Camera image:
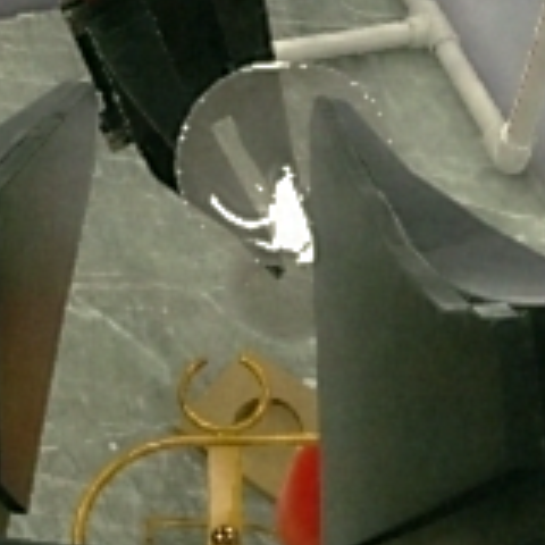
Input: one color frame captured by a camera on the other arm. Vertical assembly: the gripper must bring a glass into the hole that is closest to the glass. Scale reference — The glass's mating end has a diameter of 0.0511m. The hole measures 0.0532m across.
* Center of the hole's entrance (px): [266, 427]
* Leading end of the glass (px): [286, 303]
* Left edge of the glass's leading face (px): [240, 297]
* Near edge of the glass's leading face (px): [279, 347]
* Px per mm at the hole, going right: 1.3
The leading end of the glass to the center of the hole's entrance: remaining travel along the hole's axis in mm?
Can't tell exactly at this size: probably 206 to 274 mm. A closer look would help.
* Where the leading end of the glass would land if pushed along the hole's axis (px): [264, 445]
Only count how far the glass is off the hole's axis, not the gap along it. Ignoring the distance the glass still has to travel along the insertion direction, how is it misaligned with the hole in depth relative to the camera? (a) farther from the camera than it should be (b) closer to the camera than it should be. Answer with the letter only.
b
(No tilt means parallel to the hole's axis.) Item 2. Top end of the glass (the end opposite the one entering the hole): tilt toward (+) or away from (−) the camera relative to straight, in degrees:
19°
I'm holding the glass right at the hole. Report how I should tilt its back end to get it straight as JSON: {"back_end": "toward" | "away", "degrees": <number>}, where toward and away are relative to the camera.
{"back_end": "away", "degrees": 19}
